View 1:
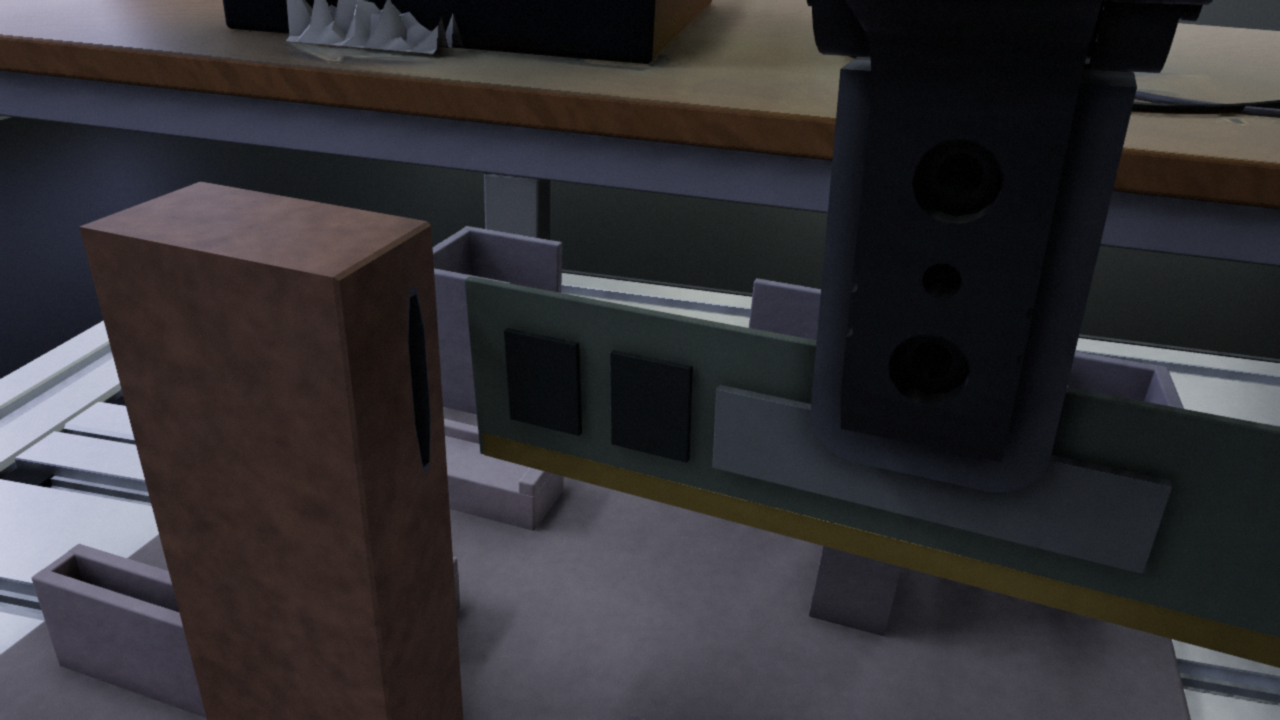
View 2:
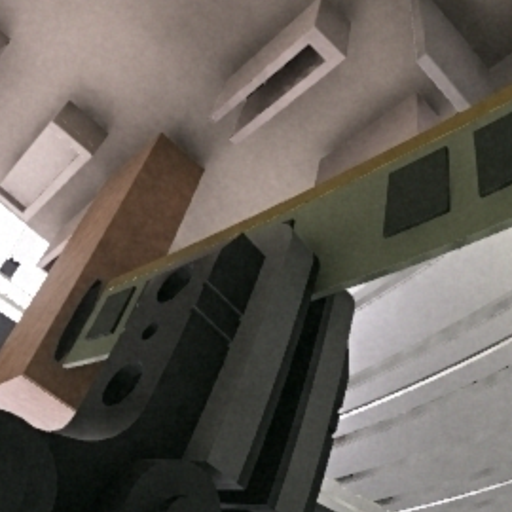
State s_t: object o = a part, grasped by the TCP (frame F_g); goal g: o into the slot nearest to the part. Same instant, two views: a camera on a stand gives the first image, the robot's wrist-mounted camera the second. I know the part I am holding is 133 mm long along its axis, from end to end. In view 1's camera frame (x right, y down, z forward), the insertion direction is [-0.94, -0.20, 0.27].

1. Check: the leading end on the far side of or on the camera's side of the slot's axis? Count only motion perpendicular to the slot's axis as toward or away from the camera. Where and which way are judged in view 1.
camera's side
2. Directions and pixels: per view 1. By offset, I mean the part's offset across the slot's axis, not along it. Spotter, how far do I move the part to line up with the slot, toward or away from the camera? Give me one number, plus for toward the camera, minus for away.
-2.4 mm
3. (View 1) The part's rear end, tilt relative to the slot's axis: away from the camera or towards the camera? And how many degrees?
6° towards
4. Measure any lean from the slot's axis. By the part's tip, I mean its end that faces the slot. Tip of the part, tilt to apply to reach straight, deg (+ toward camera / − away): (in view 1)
6°
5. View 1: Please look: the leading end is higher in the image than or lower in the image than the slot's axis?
higher
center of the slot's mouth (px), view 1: (420, 384)
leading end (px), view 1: (474, 368)
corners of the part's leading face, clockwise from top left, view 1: (463, 280), (469, 276), (485, 448), (479, 453)
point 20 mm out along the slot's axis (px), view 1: (558, 416)
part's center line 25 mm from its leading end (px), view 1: (654, 409)
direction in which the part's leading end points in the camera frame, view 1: [-0.91, -0.19, 0.36]
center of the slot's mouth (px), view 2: (79, 318)
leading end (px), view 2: (89, 322)
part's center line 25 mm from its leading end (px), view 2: (157, 298)
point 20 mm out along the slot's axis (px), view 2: (123, 293)
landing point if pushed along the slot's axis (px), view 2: (71, 332)
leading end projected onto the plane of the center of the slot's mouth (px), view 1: (417, 356)
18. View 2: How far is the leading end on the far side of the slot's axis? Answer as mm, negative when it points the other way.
-3.8
